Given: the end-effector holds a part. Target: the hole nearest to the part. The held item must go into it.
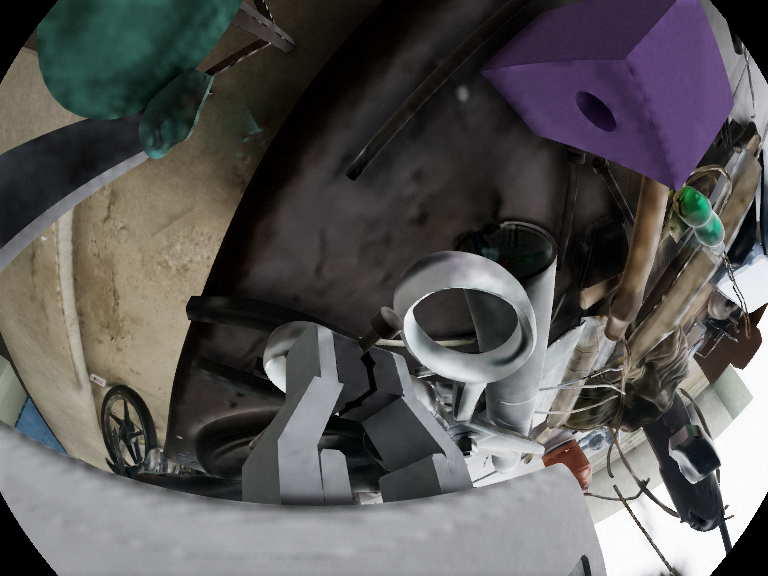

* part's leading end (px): [392, 318]
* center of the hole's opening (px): [595, 111]
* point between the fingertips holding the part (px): [344, 348]
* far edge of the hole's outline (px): [588, 119]
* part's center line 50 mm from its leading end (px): [299, 404]
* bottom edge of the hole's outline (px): [614, 131]
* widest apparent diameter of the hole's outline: 53 px
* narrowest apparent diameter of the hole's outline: 22 px
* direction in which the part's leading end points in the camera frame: [0.63, -0.66, -0.41]
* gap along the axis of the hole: 70.9 mm
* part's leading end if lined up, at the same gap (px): [390, 321]
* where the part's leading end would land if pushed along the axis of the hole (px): [592, 113]
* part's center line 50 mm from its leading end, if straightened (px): [298, 405]
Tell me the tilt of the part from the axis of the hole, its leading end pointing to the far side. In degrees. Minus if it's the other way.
-1
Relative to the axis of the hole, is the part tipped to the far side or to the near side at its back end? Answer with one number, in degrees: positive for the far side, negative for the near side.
1
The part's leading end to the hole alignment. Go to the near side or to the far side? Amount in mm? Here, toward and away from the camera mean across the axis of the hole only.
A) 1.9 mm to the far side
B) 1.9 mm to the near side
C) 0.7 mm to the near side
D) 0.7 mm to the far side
B
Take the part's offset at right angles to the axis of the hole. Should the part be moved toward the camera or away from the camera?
toward the camera
